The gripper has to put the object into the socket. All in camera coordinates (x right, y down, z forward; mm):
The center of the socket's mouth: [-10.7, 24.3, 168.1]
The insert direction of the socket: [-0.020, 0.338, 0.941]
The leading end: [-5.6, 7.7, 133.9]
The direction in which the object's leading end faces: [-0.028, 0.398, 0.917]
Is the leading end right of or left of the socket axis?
Right
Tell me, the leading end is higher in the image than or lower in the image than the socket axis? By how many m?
Higher, 0.0040 m
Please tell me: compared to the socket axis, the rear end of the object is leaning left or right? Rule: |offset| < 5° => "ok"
ok
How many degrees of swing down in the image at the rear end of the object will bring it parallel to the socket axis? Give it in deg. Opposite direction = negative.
+3.7
